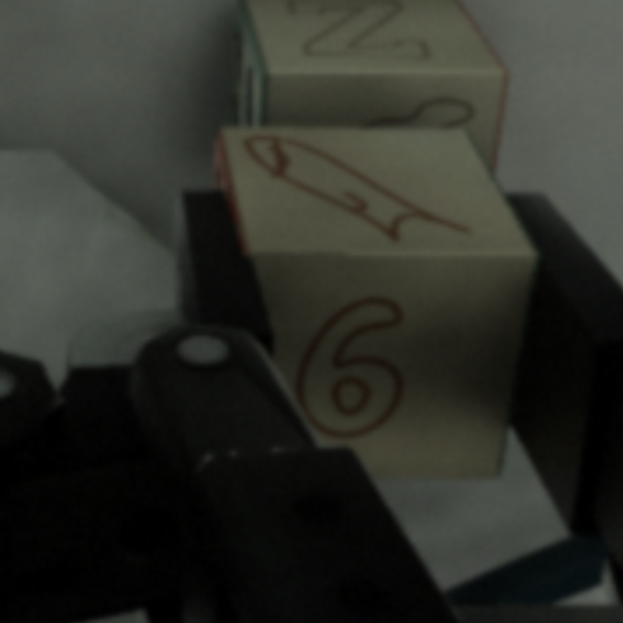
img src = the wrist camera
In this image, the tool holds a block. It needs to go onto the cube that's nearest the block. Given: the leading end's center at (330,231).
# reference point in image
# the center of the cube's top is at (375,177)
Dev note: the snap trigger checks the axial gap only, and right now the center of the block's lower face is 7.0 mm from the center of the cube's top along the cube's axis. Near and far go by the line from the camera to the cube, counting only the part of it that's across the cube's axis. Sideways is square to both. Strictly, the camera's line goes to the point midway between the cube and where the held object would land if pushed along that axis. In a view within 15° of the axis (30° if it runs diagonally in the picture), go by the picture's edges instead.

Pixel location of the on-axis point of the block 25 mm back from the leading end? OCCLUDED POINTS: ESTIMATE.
(369,346)

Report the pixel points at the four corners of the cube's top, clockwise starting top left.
(263,71), (511,71), (481,276), (249,275)

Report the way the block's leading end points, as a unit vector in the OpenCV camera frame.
[0.03, -0.44, 0.90]

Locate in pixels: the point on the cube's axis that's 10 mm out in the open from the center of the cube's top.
(391,215)

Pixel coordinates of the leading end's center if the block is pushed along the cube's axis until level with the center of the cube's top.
(322,204)

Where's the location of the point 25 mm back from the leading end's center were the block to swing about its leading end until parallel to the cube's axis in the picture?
(368,345)

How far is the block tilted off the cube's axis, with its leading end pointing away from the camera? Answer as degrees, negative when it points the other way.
0

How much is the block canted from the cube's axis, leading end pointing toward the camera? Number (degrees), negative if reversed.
0

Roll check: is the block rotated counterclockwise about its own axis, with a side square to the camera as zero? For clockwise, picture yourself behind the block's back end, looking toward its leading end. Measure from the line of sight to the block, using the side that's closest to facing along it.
no

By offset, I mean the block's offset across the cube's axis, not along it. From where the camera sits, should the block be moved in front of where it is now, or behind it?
in front

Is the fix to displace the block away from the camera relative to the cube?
No
